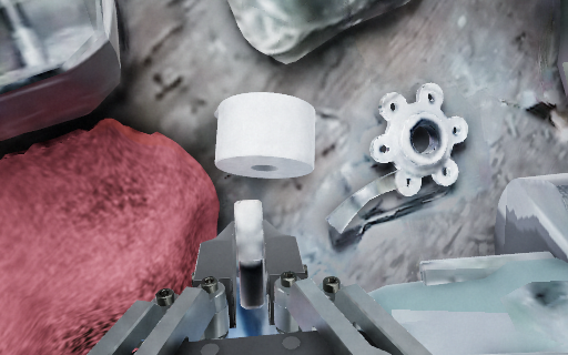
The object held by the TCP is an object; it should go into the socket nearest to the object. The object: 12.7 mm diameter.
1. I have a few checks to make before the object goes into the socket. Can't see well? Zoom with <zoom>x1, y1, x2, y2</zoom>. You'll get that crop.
<zoom>150, 145, 360, 355</zoom>
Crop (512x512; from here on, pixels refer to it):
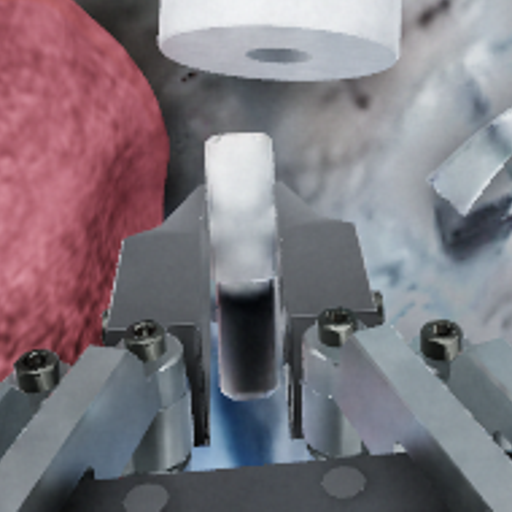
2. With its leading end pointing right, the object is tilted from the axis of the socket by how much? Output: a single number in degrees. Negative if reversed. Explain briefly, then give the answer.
Leading end at [238, 133]
30 mm back along its center line: [246, 293]
If it were straight, that would be at [229, 295]
The difference has a component of 16.1 px right
At about 5.36 px/mm, that's 16.1 / 5.36 = 3.0 mm
Its rear end leans asin(3.0 / 30) = 6° that way, so its leading end points left
Answer: -6
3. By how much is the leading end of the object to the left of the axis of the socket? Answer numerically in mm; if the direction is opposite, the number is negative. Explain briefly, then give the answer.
Leading end at [238, 133], socket at [279, 56]
Gap along the axis ≈ 16.5 mm
Pushed straight in, it lands at [243, 49]
Its miss has a component of 36.4 px left
Scale that way ≈ 5.09 px/mm
Offset = 36.4 / 5.09 = 7.2 mm
Answer: 7.2
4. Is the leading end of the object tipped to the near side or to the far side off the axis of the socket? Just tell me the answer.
Near side
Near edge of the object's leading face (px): [238, 133]
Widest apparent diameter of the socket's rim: 68 px
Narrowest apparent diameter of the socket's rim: 15 px
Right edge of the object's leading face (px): [272, 132]
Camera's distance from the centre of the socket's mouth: 19.4 cm
